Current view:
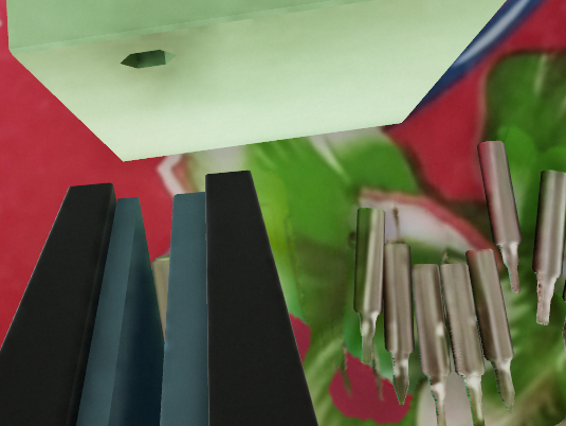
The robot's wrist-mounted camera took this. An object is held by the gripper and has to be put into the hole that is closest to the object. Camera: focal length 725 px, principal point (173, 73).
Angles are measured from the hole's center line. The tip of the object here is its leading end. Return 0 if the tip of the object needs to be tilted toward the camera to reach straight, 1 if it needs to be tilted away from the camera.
1
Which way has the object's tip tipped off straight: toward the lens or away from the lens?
Toward the lens, by 14°.
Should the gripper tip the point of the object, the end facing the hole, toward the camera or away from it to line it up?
Away from it
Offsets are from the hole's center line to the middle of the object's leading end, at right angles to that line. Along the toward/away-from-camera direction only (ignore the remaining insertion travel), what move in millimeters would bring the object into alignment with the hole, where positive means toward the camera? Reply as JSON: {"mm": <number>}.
{"mm": 4.4}
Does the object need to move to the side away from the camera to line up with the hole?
No
